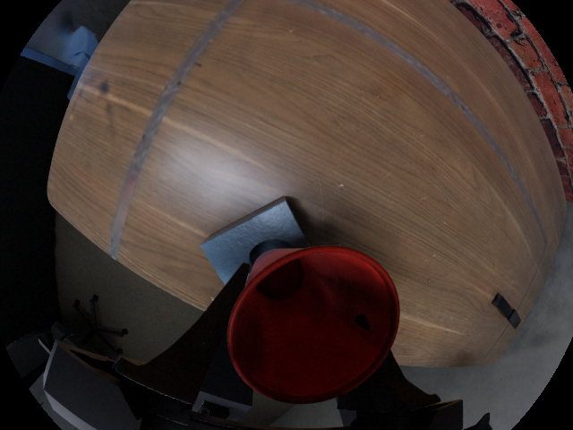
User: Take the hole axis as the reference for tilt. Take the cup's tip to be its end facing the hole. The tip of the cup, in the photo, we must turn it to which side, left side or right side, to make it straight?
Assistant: right
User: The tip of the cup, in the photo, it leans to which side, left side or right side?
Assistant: left
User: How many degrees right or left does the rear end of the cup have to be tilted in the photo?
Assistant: 7° left.
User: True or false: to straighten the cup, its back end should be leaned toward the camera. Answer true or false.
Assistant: false
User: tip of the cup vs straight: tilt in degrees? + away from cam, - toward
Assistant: +15°
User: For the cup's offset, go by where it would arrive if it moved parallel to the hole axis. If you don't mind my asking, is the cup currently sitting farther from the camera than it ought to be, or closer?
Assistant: farther
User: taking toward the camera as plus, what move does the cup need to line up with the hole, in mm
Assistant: +4.2 mm
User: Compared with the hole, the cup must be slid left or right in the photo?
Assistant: Left
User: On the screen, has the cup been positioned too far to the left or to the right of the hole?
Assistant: It has been positioned too far to the right.
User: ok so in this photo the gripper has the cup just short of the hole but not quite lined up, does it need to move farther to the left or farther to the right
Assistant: farther to the left
